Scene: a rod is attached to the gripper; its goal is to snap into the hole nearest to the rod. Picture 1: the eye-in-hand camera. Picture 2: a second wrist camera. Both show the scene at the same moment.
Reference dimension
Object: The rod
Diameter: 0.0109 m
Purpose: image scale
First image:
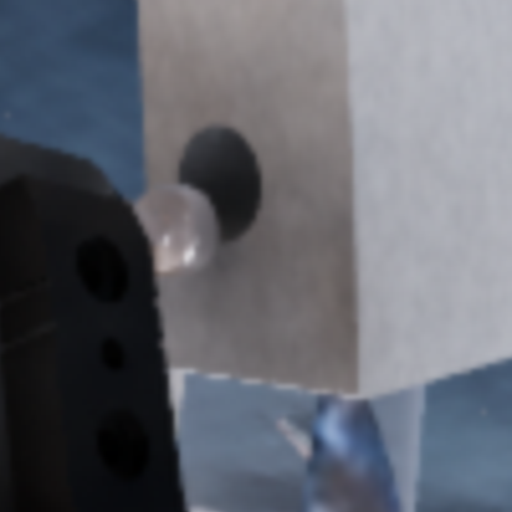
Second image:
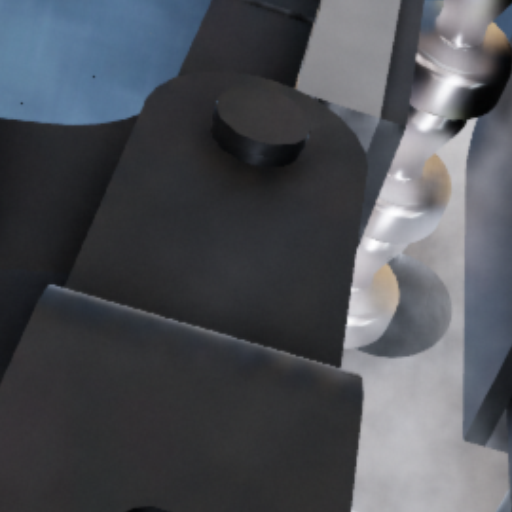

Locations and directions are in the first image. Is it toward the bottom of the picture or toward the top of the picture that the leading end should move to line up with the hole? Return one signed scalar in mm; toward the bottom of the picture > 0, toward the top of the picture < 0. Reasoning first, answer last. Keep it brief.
Leading end at x=185, y=231, hole at x=218, y=184
Gap along the axis ≈ 2.6 mm
Pushed straight in, it lands at x=201, y=229
Its miss has a component of 43.4 px toward the bottom of the picture
Scale that way ≈ 8.24 px/mm
Offset = 43.4 / 8.24 = 5.3 mm
Answer: -5.3

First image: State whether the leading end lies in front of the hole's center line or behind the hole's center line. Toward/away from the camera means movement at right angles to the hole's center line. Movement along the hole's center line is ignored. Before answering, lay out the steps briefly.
The first image: leading end at x=185, y=231, hole at x=218, y=184
The second image: leading end at x=336, y=308, hole at x=385, y=301
Let g be the gap along the axis, d the offset away from the first image's camera, and s the offset downward in the first image
s ≈ 5.3 mm
In the first image it looks 4.5 mm out along the axis: 0.71 g + 0.7 d - 0.02 s = 4.5
In the second image it looks -4.7 mm across the axis (right is positive): -0.98 d - 0.18 s = -4.7
Solving: g = 2.7 mm, d = 3.8 mm
Answer: Behind

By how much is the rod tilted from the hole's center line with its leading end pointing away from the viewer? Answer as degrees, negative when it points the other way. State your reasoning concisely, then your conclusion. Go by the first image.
If it were straight, the rod would be seen about 47° from end-on
It's seen about 40° from end-on
Its rear end leans 47 - 40 = 7° toward the viewer, so its leading end points away from the viewer
Answer: 7
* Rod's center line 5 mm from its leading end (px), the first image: x=158, y=230
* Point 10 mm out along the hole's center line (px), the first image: x=157, y=189
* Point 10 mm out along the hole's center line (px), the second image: x=400, y=241
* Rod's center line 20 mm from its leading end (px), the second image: x=396, y=172
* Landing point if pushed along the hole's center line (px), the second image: x=333, y=323

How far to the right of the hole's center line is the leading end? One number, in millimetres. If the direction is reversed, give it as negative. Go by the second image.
-4.9

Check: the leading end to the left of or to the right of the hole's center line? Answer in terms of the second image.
Left

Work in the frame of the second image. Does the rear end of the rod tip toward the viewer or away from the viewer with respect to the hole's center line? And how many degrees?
Away, 4°
